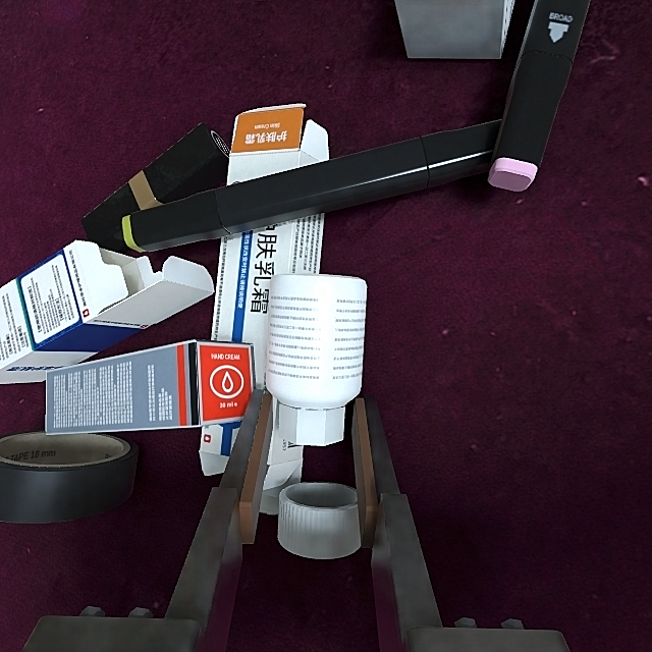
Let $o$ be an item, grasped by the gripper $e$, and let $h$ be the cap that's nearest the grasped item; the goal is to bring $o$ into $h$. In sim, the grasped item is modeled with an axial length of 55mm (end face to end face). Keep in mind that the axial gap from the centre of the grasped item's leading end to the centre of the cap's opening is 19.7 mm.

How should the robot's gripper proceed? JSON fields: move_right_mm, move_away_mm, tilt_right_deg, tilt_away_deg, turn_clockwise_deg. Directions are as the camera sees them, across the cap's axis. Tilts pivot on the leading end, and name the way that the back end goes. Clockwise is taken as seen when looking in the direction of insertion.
{"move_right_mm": 4.9, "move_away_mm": -2.0, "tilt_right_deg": 0, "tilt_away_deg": 7, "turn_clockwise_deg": 0}
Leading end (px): (311, 434)
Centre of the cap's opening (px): (322, 494)
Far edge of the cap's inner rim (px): (322, 482)
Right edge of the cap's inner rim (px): (359, 495)
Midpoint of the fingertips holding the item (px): (313, 412)
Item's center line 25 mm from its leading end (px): (314, 364)
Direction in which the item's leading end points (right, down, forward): [-0.05, 1.00, 0.07]
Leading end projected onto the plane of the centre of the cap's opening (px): (308, 491)
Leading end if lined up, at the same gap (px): (325, 436)
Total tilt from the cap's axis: 7 deg
